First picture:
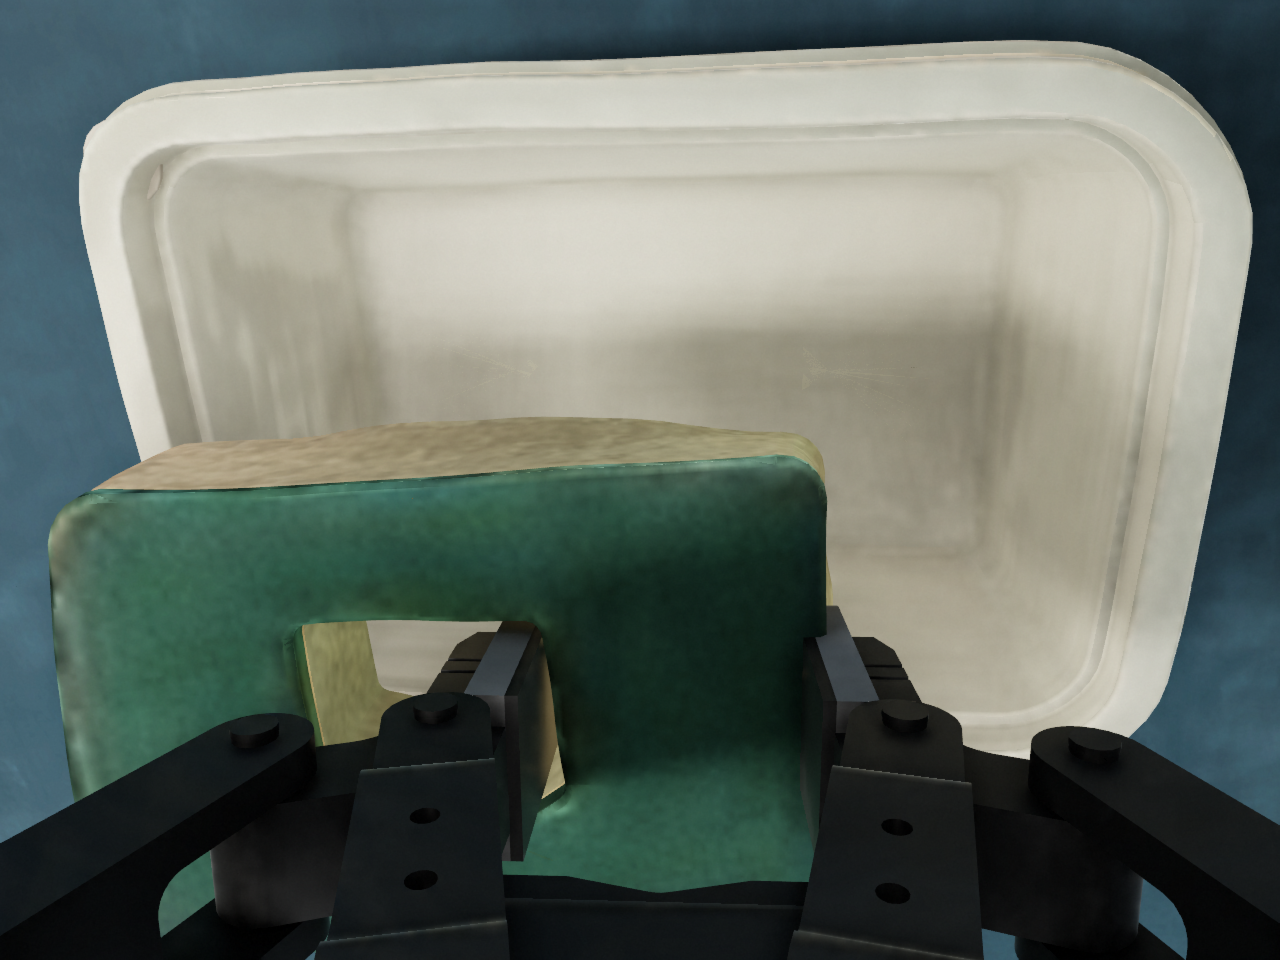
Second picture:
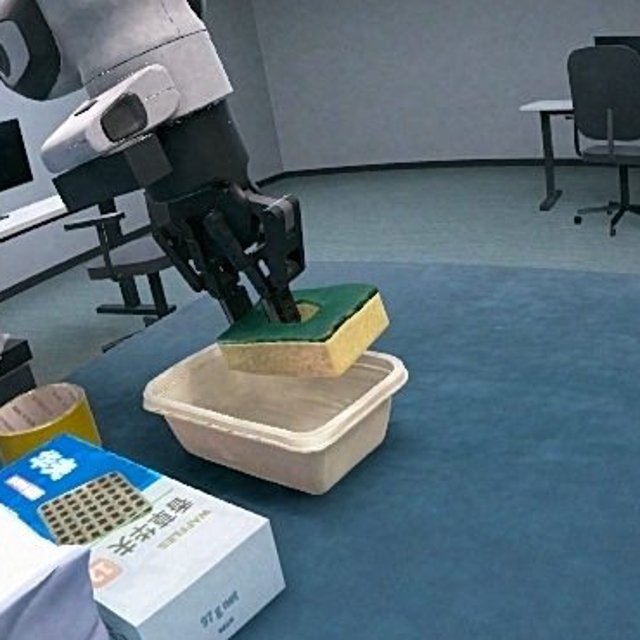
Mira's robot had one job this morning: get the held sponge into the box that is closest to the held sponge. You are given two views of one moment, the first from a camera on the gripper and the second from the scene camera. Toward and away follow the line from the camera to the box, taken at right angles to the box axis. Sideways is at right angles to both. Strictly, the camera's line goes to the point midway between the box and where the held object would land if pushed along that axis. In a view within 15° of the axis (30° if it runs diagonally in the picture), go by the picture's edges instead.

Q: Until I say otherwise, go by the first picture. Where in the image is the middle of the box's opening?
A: (628, 469)

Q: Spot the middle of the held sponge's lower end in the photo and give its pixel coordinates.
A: (494, 633)

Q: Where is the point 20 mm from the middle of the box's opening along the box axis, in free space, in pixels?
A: (607, 518)

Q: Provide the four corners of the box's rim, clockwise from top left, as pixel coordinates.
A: (100, 138), (1219, 107), (1103, 766), (232, 711)

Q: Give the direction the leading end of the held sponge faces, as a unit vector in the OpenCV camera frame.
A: [0.05, -0.21, 0.98]

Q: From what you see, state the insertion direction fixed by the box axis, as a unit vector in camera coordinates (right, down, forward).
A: [0.15, -0.39, 0.91]

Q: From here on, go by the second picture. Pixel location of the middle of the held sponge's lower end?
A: (304, 347)

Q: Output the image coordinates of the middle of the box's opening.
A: (266, 377)

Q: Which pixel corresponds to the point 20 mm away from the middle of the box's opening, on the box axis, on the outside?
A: (261, 353)

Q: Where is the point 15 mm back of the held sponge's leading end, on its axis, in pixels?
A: (297, 330)

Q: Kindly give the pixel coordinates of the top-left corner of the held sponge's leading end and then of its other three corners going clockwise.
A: (222, 372), (279, 320), (393, 321), (337, 382)

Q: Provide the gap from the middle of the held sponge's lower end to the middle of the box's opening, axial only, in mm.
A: 17.0

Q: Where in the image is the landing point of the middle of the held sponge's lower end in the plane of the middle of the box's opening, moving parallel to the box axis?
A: (308, 368)

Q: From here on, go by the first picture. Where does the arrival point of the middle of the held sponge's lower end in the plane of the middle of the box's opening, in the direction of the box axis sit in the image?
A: (520, 584)

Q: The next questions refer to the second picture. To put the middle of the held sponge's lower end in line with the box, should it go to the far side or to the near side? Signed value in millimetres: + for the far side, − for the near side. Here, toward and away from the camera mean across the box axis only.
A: -1.9

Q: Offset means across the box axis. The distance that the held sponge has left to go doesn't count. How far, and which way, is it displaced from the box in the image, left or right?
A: 31.2 mm right

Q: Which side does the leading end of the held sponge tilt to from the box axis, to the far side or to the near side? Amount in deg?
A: 4° to the far side

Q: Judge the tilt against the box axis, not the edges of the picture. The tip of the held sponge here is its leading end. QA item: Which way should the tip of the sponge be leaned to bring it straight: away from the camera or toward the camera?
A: The tip should be leaned 4° toward the camera.

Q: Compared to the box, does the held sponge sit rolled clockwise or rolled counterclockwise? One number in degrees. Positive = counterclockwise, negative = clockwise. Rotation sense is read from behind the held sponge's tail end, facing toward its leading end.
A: 0

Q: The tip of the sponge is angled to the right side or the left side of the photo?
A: It is angled to the right side.

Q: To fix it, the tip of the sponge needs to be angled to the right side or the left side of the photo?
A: It needs to be angled to the left side.

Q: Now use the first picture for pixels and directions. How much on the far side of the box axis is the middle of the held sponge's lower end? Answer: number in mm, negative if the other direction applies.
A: 30.1

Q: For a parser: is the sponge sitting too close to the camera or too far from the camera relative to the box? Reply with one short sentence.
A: It is too far from the camera.
